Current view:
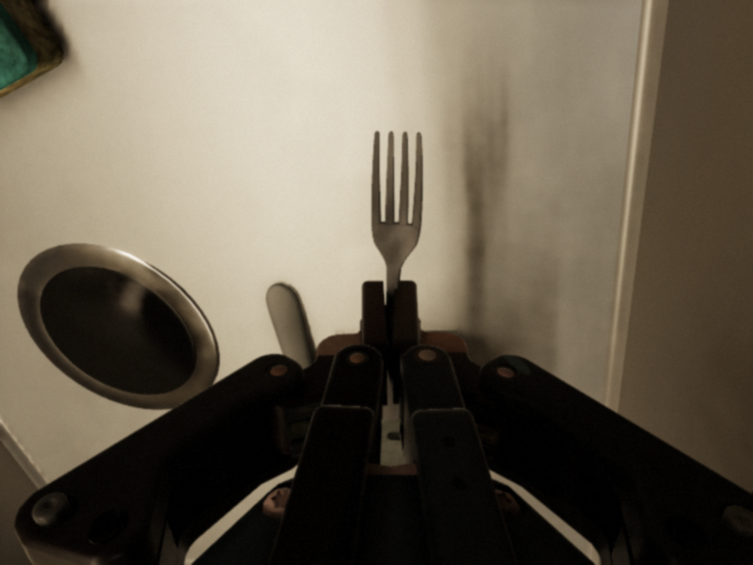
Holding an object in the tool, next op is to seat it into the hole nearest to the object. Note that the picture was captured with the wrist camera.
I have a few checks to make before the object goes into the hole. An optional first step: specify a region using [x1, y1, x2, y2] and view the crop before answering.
[340, 370, 440, 470]
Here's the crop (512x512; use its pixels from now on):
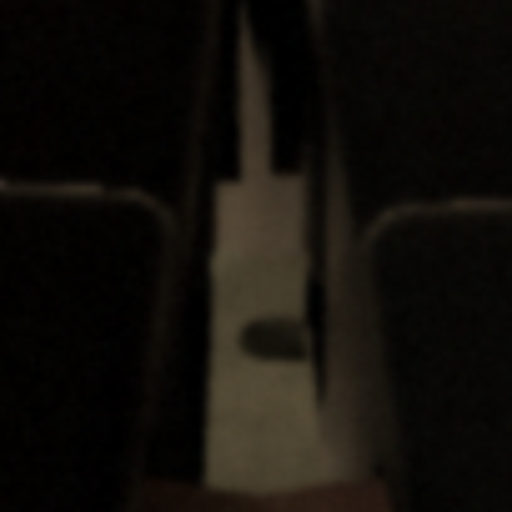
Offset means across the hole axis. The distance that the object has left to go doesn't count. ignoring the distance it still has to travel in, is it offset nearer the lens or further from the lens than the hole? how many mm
nearer the lens, 2.7 mm
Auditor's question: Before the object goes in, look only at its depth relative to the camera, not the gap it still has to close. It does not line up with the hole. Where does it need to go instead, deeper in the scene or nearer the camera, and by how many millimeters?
Deeper in the scene, 2.7 mm
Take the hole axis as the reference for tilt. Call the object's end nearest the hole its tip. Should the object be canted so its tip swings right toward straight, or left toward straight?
Right
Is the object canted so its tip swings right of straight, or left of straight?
Left
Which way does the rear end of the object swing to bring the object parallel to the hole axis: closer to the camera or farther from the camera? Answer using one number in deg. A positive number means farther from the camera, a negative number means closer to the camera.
-2
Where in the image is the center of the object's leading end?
[259, 251]
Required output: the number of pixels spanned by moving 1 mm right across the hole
13.6
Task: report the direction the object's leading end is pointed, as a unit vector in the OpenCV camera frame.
[0.00, 0.89, 0.46]
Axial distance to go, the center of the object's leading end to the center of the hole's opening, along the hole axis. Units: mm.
12.2 mm
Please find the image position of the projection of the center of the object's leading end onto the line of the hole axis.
[267, 221]
